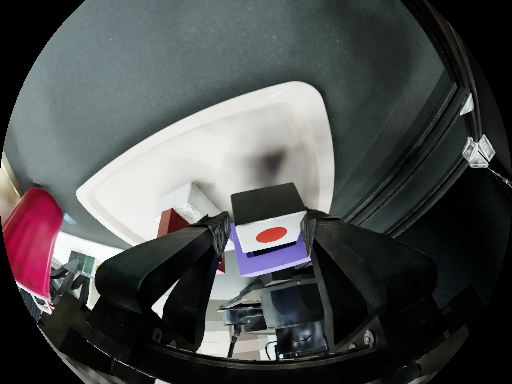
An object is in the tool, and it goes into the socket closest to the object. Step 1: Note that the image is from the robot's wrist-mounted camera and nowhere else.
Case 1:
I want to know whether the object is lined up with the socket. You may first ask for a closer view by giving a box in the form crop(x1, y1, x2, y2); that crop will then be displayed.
crop(200, 160, 320, 280)
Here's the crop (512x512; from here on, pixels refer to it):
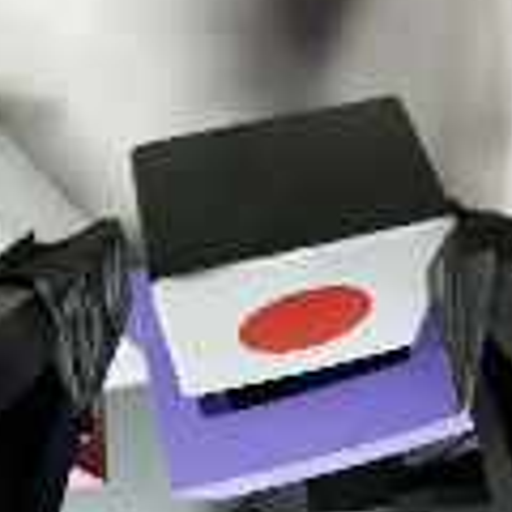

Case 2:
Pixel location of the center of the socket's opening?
[291, 334]

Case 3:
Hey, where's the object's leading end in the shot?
[287, 317]

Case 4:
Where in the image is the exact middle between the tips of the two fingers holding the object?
[281, 229]

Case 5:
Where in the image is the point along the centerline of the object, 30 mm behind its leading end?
[282, 211]

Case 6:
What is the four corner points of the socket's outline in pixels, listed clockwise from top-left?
[178, 307], [377, 245], [413, 359], [202, 420]

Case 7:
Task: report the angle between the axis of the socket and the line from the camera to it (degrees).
17 degrees

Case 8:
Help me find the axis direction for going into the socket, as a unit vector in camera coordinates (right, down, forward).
[0.27, 0.45, 0.85]

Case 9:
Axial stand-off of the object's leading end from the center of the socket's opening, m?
Can't tell exactly from this far: about 0.0000 to 0.0150 m. A closer look would settle it.

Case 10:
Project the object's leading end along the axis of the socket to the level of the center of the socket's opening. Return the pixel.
[301, 333]

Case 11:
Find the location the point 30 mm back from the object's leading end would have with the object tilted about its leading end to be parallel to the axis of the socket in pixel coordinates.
[236, 261]

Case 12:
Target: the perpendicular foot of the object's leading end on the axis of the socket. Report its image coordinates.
[275, 318]

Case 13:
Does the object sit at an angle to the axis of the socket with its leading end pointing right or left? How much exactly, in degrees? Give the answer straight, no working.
left, 11 degrees

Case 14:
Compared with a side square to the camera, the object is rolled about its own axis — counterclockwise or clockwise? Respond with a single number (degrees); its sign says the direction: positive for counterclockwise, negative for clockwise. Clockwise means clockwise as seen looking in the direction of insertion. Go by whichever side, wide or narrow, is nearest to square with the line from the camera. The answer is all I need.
12

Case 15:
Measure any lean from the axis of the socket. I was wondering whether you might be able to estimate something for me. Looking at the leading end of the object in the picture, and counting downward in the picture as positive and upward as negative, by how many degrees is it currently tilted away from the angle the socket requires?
+13°

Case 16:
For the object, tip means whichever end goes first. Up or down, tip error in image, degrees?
Down 13°

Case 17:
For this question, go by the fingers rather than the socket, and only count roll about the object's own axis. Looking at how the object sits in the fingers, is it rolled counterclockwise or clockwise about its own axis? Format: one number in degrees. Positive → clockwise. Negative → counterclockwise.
-13

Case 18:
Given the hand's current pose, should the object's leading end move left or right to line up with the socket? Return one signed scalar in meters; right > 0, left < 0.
-0.0019

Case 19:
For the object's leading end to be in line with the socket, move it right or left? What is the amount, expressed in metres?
left, 0.0019 m

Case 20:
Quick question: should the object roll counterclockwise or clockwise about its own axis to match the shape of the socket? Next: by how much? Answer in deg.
clockwise, 1 degree
